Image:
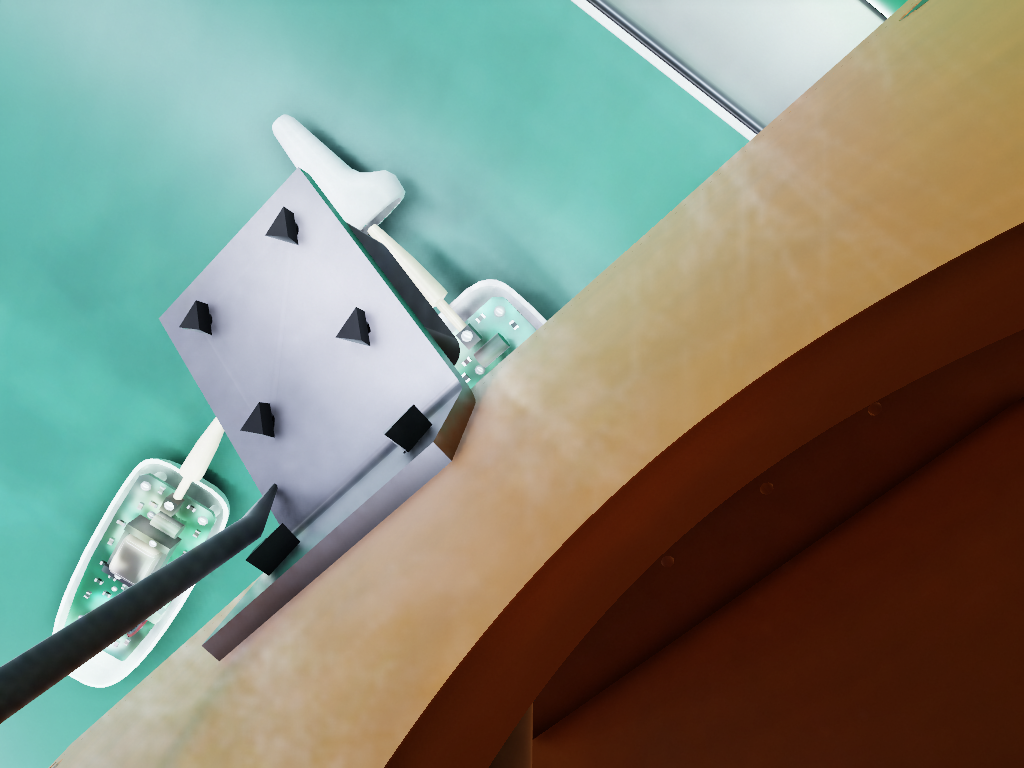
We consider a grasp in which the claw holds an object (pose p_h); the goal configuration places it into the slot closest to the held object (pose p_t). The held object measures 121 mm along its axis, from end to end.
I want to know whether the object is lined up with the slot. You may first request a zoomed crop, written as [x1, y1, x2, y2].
[290, 130, 460, 300]
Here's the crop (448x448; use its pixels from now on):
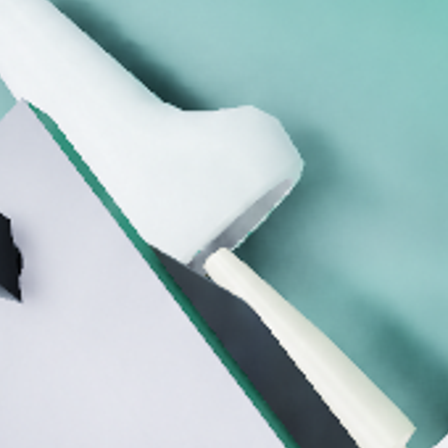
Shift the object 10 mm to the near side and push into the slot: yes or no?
No. That move goes the wrong way. Move the object 10 mm to the far side. Then slide it straight in.
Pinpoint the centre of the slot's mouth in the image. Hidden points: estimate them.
[214, 252]
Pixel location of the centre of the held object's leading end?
[214, 257]
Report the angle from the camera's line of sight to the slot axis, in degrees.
78
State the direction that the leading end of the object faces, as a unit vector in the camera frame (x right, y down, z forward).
[-0.67, -0.73, -0.14]
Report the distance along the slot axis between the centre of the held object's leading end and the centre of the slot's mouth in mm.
2 mm
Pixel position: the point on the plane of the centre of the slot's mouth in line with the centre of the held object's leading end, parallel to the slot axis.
[197, 237]
